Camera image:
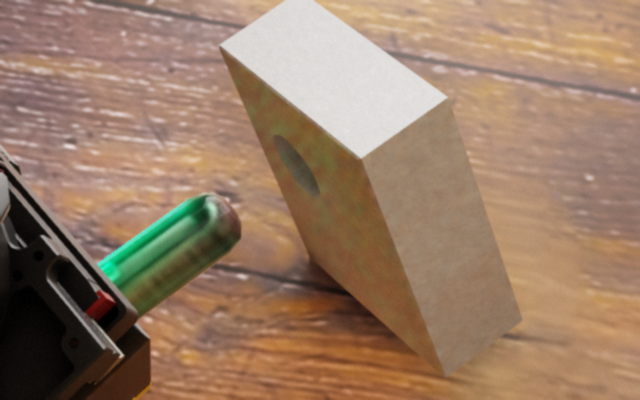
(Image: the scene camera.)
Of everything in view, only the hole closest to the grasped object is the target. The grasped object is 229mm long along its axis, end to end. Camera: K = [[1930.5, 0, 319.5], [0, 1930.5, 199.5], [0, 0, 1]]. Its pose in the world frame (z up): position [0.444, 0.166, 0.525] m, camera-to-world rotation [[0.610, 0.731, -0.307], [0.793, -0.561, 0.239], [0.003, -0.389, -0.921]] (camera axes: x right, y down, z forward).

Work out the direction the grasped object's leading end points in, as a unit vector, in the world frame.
[-0.02, 1.00, -0.01]
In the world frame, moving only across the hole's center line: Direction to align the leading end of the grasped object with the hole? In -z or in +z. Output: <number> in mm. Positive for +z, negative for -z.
0.3
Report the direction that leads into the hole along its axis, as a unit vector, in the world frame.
[0.00, 1.00, 0.00]
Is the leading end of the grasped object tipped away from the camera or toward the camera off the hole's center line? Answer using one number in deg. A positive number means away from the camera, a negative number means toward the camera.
1
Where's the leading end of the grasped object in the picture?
(231, 209)
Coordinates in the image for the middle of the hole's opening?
(296, 166)
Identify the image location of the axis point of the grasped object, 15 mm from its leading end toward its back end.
(187, 241)
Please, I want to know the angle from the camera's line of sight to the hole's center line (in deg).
76
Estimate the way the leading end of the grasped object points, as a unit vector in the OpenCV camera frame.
[0.78, -0.57, 0.26]
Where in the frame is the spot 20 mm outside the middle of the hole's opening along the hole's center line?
(238, 207)
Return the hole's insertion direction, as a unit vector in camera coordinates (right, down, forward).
[0.79, -0.56, 0.24]
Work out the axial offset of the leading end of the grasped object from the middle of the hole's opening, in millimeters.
21.8
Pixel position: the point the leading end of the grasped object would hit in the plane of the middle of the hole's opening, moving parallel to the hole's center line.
(295, 165)
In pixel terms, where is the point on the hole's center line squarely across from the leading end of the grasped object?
(233, 210)
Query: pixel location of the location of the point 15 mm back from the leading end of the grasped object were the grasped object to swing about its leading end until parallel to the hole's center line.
(187, 240)
